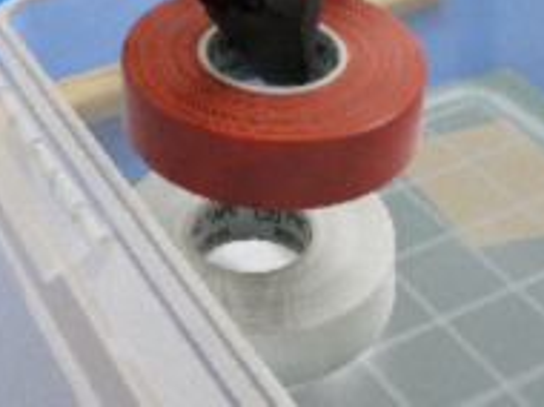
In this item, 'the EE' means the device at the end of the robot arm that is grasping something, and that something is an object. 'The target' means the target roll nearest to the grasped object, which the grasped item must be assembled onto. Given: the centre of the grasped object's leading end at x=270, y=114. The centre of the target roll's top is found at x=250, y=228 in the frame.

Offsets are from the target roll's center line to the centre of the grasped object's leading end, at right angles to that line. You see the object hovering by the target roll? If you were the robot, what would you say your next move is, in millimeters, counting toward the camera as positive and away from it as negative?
-1.7 mm
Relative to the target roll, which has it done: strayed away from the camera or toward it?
toward
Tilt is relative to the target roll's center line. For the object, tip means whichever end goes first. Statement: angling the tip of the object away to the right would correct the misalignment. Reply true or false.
true
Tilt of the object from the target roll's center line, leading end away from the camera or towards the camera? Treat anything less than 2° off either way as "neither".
neither
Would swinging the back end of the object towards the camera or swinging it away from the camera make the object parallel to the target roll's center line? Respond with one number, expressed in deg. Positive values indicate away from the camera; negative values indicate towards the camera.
1
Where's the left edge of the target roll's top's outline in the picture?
x=108, y=229
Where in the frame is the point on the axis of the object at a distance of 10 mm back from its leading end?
x=271, y=79
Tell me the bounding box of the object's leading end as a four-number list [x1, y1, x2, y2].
[122, 37, 421, 212]
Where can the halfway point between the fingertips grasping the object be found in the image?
x=322, y=57
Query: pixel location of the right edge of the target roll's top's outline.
x=395, y=227
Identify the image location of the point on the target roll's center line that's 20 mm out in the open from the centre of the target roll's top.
x=248, y=163
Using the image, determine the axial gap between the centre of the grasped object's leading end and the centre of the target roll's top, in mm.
35.5
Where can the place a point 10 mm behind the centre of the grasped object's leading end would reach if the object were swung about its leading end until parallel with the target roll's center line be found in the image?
x=269, y=79
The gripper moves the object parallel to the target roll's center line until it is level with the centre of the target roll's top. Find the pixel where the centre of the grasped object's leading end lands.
x=273, y=233
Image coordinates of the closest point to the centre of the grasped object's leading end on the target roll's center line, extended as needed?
x=246, y=110
